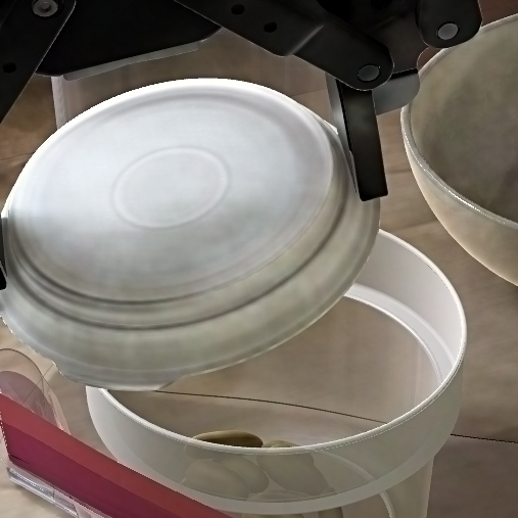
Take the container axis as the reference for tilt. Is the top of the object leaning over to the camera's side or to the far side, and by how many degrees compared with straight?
To the camera's side, 9 degrees.
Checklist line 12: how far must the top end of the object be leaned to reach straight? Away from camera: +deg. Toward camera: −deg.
9°
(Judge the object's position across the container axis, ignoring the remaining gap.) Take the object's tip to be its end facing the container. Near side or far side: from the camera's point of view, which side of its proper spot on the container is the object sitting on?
Far side
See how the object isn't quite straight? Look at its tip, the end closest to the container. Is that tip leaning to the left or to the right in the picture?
Right
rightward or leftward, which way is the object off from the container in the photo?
leftward
